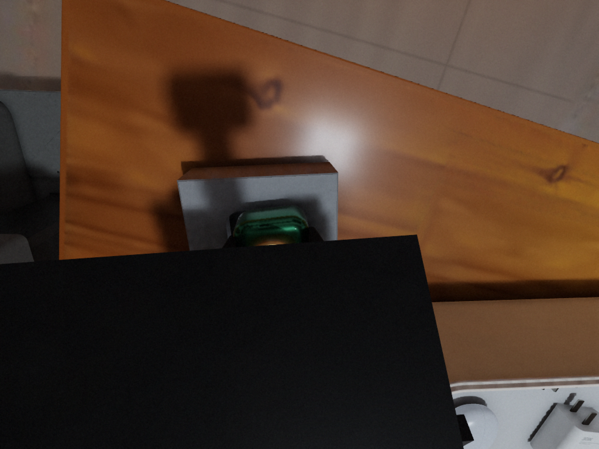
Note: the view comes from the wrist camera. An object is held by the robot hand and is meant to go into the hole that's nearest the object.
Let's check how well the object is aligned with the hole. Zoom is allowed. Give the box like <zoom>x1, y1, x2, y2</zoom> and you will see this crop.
<zoom>220, 160, 370, 310</zoom>
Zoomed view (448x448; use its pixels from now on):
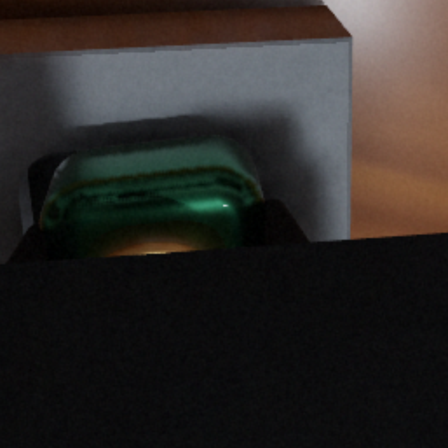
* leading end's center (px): (161, 232)
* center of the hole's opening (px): (128, 245)
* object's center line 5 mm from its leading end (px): (161, 242)
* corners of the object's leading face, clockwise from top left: (47, 151), (249, 128), (266, 306), (80, 328)
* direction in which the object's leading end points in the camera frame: [-0.07, -0.37, 0.93]
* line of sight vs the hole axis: 25.1°
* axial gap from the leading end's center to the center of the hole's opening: 2.3 mm
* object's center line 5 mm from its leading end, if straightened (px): (161, 242)
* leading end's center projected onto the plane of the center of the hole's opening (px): (162, 227)
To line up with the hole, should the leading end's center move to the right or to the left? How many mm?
left, 6.6 mm
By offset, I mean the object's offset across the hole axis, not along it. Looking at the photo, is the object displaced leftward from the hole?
No
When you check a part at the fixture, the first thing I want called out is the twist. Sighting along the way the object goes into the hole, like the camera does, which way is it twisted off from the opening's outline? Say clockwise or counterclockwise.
counterclockwise
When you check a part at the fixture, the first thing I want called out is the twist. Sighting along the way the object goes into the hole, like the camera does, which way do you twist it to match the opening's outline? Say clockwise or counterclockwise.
clockwise
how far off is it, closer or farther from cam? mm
closer, 4.5 mm
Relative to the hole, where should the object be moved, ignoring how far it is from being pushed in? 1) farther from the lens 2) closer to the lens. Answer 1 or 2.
1
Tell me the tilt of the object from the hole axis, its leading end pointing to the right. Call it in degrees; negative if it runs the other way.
-0.2
